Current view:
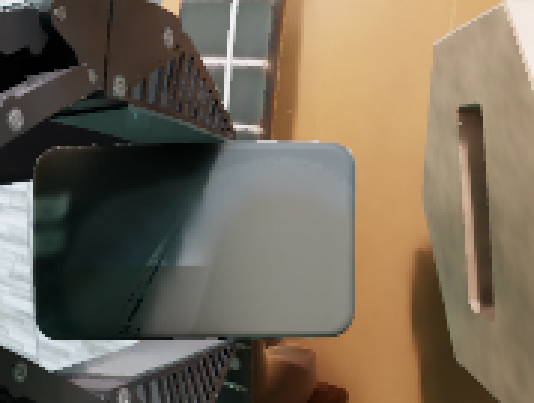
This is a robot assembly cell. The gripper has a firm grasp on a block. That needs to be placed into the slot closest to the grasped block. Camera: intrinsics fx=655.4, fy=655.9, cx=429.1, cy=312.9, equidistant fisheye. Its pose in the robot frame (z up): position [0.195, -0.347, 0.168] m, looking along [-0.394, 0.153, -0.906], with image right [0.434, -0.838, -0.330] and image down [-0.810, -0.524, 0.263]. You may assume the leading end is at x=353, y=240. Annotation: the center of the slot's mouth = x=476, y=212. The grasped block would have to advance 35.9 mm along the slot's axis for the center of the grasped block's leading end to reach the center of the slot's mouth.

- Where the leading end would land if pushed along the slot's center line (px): x=459, y=228
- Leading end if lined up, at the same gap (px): x=360, y=224
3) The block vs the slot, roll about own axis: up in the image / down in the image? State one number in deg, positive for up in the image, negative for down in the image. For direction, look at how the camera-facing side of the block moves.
+7
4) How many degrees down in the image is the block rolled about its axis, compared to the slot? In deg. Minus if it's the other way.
-7
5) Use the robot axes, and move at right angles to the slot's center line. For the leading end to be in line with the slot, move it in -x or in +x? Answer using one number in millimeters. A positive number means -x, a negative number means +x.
-11
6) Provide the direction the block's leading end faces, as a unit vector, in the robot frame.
[0.35, -0.78, -0.52]
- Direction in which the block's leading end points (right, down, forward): [0.98, -0.01, 0.21]
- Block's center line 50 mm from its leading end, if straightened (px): x=198, y=260
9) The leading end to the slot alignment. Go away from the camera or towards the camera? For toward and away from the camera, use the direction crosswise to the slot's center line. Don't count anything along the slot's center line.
Towards
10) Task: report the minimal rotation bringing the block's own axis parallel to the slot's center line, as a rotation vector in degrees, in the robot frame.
[5, -1, 5]
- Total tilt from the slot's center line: 7°
